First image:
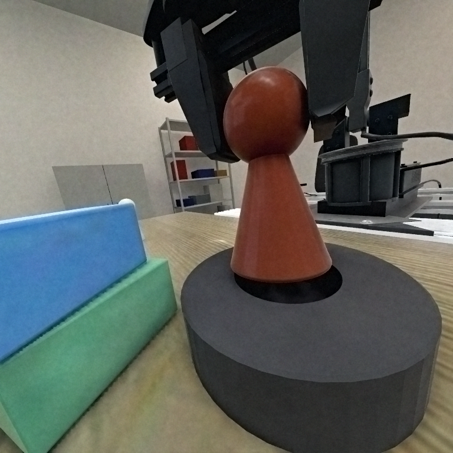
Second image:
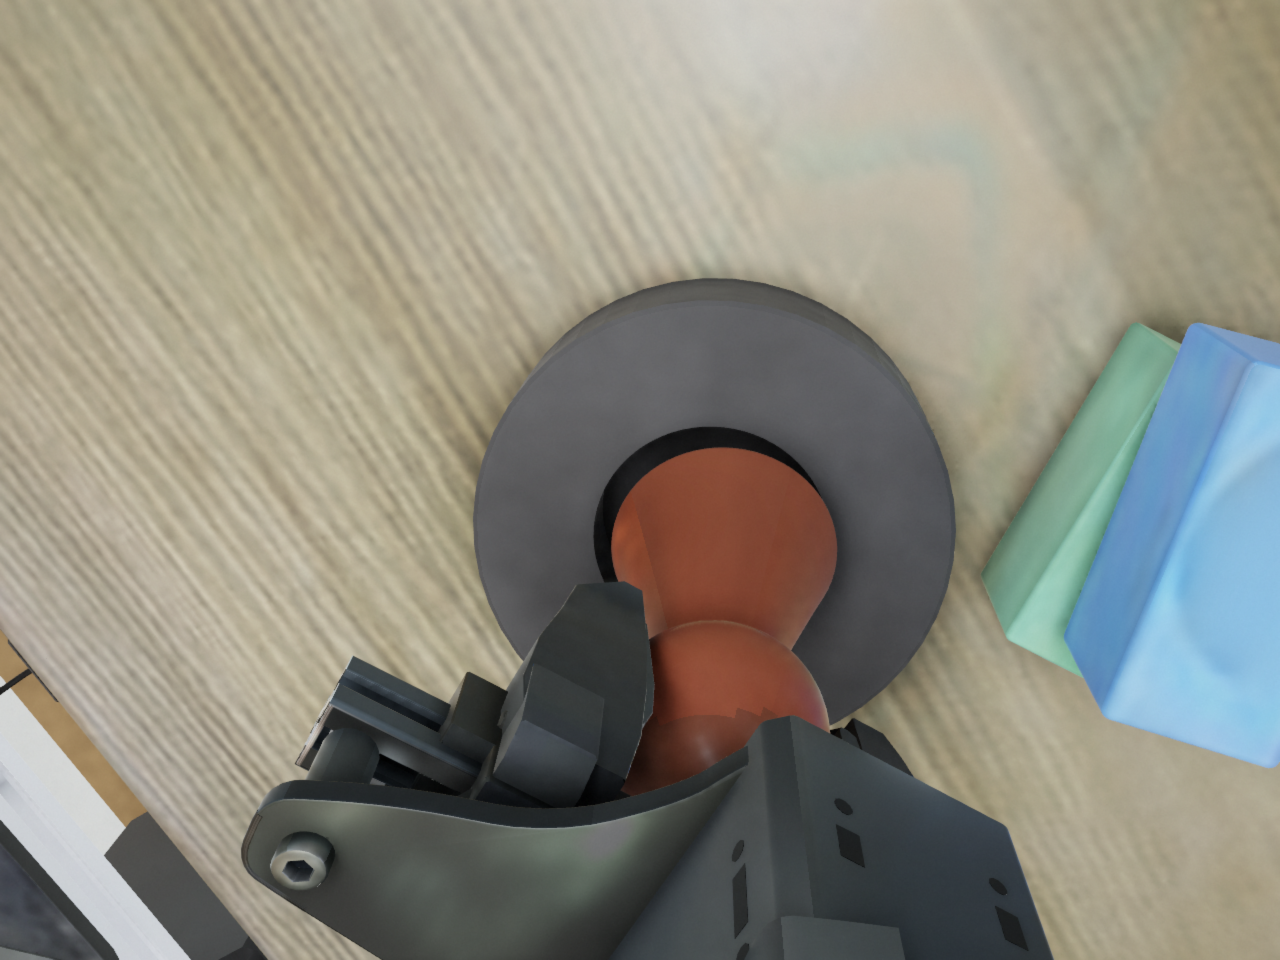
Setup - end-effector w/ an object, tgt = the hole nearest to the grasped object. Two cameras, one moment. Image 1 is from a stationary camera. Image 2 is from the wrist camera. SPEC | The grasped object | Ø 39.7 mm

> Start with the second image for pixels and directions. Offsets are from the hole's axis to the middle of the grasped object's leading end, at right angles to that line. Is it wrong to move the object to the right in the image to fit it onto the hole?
Yes
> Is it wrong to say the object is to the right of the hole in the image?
No
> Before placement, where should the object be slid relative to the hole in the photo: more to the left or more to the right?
It should be slid more to the left.
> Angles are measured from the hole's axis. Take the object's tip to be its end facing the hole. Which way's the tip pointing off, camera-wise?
Toward the camera.
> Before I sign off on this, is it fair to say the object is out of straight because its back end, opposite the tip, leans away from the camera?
Yes
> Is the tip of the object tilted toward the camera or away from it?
toward
